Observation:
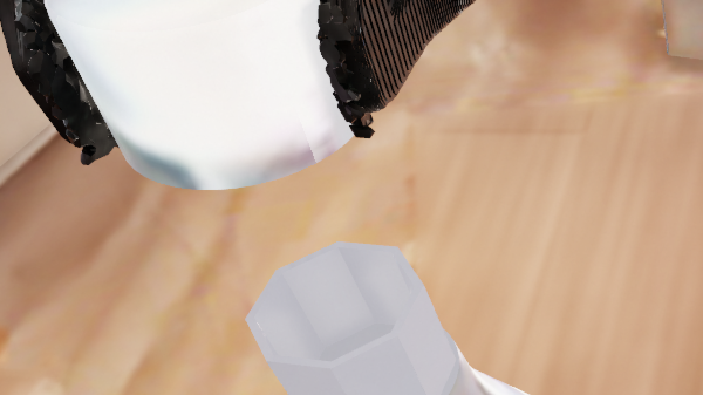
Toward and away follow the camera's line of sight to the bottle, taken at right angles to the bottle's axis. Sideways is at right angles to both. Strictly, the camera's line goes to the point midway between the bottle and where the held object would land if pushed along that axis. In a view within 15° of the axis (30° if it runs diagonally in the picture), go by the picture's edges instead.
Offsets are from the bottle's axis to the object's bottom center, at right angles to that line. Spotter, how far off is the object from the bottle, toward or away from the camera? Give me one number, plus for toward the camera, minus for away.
-3.1 mm
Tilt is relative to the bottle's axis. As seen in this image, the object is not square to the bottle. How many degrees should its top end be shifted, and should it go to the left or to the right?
4.5 degrees, to the left
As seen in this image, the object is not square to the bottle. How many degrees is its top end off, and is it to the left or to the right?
4.5 degrees, to the right
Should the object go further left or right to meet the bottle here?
left
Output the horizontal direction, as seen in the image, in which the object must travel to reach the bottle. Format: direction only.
left
